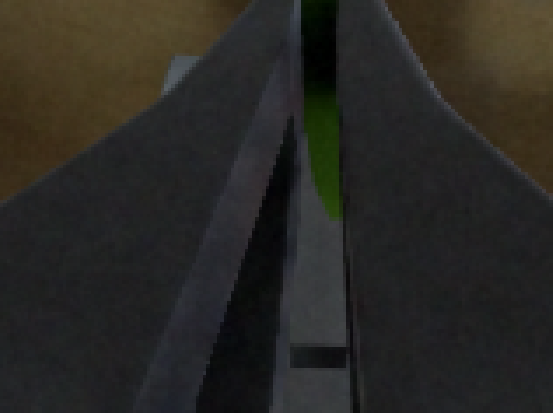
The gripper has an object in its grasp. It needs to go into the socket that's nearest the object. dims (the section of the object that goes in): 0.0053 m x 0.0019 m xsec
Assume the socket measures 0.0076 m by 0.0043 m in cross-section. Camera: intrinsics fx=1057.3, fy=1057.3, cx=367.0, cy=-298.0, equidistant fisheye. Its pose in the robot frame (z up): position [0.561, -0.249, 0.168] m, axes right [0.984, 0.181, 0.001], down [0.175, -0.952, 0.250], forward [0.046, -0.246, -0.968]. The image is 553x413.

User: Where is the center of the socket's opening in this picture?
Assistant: (318, 356)
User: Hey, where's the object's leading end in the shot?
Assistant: (338, 213)
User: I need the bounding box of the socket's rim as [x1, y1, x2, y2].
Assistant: [289, 343, 348, 369]
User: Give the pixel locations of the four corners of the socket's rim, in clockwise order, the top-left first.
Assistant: (290, 343), (348, 345), (347, 369), (289, 367)
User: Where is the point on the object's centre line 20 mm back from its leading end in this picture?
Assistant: (323, 96)
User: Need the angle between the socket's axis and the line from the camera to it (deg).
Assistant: 40.0
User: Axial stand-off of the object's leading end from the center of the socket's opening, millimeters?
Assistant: 22.3 mm
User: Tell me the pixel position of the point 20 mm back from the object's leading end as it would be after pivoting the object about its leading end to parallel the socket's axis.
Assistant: (341, 86)
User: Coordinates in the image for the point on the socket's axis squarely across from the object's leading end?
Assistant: (319, 241)
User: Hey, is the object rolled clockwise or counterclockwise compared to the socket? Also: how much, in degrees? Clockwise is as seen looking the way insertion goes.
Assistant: Unclear from this view: probably between 7.0 deg clockwise and 22.0 deg counterclockwise. A closer look or another angle would help.
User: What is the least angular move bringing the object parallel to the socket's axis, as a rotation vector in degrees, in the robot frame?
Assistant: [-5, -1, -5]
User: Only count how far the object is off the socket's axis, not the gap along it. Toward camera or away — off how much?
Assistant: 5.1 mm away from the camera.
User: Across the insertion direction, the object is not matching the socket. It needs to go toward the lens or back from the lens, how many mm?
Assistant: Toward the lens, 5.1 mm.
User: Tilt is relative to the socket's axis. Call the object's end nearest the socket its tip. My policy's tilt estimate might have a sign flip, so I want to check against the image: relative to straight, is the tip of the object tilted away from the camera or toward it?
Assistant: The tip is tilted away from the camera.
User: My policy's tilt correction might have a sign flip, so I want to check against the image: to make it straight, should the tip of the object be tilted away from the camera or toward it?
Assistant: The tip should be tilted toward the camera.
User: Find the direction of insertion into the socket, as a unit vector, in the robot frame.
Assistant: [0.15, -0.99, 0.00]
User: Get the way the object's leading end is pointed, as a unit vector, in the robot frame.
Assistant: [0.24, -0.97, -0.09]
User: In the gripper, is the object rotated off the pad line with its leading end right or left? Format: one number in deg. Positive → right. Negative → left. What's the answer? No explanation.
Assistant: +3.5
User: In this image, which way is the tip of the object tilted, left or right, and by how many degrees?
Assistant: Right, 5.5 degrees
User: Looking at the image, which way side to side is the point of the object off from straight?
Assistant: Right
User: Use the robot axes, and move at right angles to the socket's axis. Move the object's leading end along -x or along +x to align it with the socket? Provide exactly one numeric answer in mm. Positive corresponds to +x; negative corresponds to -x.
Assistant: -2.1
